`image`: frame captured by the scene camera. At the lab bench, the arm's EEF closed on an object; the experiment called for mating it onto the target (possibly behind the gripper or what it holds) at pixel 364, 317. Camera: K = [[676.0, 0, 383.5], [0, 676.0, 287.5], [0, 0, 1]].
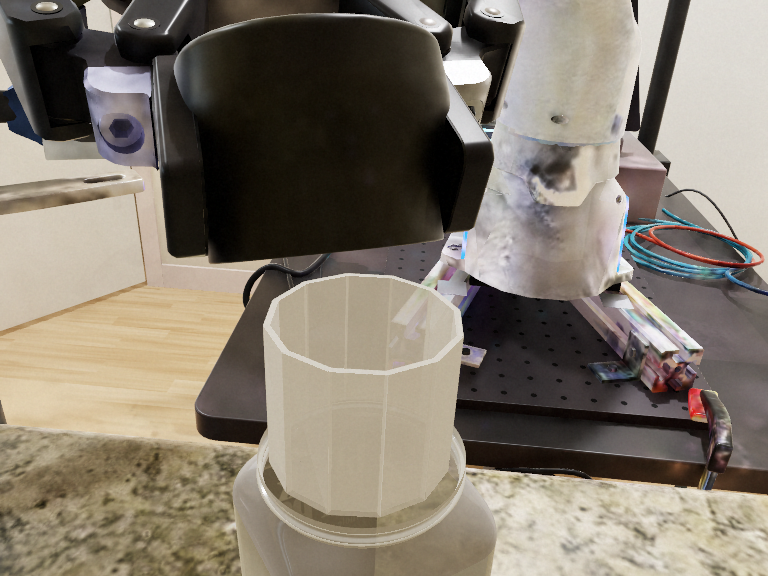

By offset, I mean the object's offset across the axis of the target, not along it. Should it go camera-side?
Yes.
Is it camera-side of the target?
No.
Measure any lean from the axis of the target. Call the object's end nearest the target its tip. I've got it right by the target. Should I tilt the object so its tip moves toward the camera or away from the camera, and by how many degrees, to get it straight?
Tip away from the camera, 24°
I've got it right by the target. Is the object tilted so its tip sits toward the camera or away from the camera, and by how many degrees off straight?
Tip toward the camera, 24°
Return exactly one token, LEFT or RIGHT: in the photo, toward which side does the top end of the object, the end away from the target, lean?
LEFT
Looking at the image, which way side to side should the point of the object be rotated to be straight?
Left
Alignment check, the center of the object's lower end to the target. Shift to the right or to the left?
Right
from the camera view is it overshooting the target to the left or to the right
to the left
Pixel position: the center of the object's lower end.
(328, 252)
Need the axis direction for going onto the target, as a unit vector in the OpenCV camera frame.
[-0.04, 0.88, 0.46]
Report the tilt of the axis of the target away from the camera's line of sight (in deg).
60
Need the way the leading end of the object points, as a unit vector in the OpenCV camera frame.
[0.10, 0.99, 0.08]
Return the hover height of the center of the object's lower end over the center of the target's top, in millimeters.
13.4
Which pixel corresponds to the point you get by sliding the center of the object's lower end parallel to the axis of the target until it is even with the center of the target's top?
(327, 310)
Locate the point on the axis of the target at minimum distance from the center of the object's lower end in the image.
(366, 259)
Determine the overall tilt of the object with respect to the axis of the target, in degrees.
25
